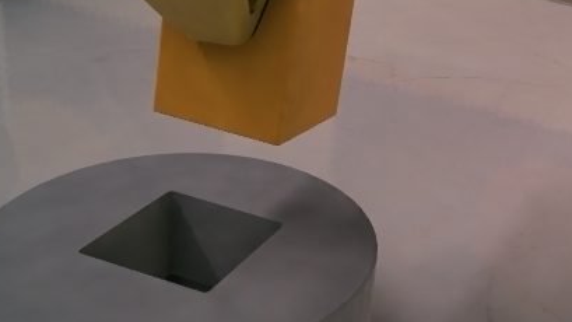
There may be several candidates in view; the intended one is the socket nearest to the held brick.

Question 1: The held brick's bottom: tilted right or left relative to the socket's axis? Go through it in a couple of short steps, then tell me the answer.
Bottom at (250, 112)
20 mm back along its center line: (260, 32)
If it were straight, that would be at (253, 34)
The difference has a component of 7.6 px right
At about 4.48 px/mm, that's 7.6 / 4.48 = 1.7 mm
Its rear end leans asin(1.7 / 20) = 5° that way, so its bottom points left
Answer: left
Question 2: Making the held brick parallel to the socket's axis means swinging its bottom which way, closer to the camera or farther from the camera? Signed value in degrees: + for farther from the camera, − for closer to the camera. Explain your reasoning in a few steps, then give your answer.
Bottom at (250, 112)
20 mm back along its center line: (260, 32)
If it were straight, that would be at (253, 34)
The difference has a component of 2.8 px farther from the camera
At about 1.42 px/mm, that's 2.8 / 1.42 = 2.0 mm
Its rear end leans asin(2.0 / 20) = 6° that way, so its bottom points closer to the camera
Answer: 6
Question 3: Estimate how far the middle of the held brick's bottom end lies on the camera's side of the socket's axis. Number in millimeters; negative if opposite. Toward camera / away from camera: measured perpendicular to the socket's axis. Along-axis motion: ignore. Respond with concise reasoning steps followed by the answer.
Bottom at (250, 112), socket at (186, 237)
Gap along the axis ≈ 29.1 mm
Pushed straight in, it lands at (246, 216)
Its miss has a component of 19.4 px farther from the camera
Scale that way ≈ 2.14 px/mm
Offset = 19.4 / 2.14 = 9.1 mm
Answer: -9.1
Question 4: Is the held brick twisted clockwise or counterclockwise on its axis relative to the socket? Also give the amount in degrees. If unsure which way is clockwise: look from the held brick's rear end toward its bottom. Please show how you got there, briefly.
Across its bottom, its midline runs from (191, 96) to (310, 129)
Matched to the socket, that would run from (192, 95) to (309, 129)
So it's rolled about 2° counterclockwise
Answer: 2° counterclockwise
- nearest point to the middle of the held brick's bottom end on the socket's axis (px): (187, 127)
